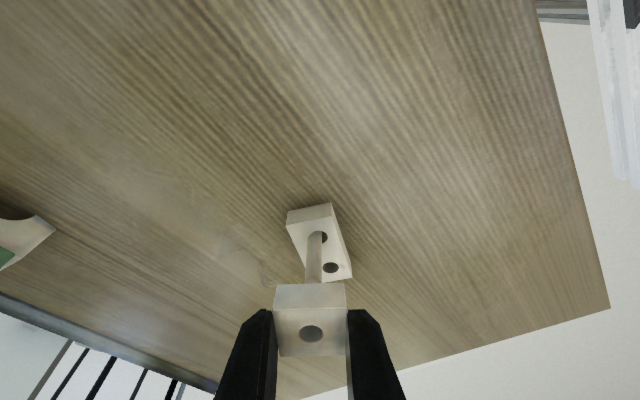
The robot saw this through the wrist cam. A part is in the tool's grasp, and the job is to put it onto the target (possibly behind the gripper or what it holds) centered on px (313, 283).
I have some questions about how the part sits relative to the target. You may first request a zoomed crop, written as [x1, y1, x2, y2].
[240, 230, 370, 360]
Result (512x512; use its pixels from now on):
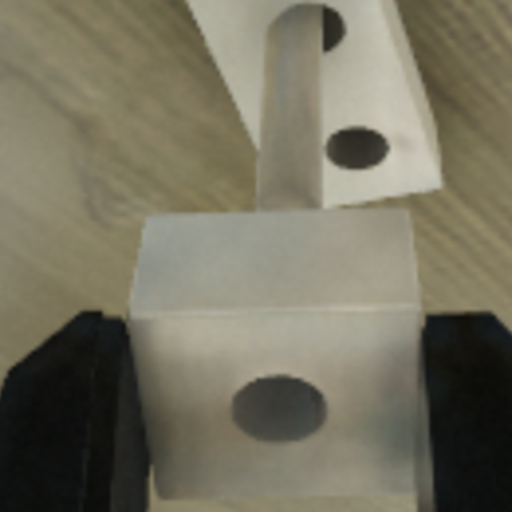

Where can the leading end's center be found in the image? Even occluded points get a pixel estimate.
(283, 301)

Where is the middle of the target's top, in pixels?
(288, 209)

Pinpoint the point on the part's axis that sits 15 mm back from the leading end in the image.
(280, 411)

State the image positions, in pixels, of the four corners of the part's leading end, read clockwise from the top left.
(145, 211), (409, 203), (408, 382), (169, 390)

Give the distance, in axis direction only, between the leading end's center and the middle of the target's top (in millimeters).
16.2 mm

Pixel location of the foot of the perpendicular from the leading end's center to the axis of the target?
(285, 320)

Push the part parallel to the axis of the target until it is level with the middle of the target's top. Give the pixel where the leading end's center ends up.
(286, 191)

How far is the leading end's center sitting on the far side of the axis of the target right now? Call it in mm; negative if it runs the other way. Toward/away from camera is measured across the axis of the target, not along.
-4.0

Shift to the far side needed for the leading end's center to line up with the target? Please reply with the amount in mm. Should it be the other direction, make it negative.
4.0

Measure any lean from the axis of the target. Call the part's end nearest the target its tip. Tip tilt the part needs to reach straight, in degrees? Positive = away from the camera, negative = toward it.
-11°

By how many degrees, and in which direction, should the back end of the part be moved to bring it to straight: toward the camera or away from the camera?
11°, away from the camera

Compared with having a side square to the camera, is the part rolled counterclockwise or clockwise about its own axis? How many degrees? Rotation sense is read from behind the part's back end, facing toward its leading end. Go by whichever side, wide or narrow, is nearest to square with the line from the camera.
Counterclockwise, 4°
